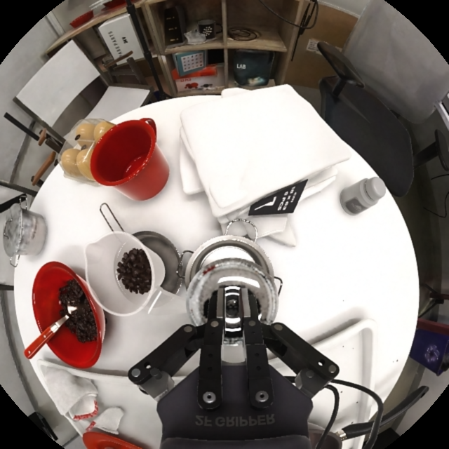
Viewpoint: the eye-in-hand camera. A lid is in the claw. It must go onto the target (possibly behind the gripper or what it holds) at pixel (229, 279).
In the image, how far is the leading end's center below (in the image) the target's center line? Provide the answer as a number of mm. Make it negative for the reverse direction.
23
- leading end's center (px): [232, 304]
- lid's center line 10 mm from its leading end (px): [232, 306]
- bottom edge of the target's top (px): [229, 322]
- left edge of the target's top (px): [184, 278]
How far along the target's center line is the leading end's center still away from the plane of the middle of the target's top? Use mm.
Hard to tell when looking along the axis: about 5 to 26 mm. A side view would settle it.
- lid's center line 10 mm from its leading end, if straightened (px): [232, 306]
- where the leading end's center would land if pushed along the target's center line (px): [232, 300]
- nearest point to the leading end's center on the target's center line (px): [229, 281]
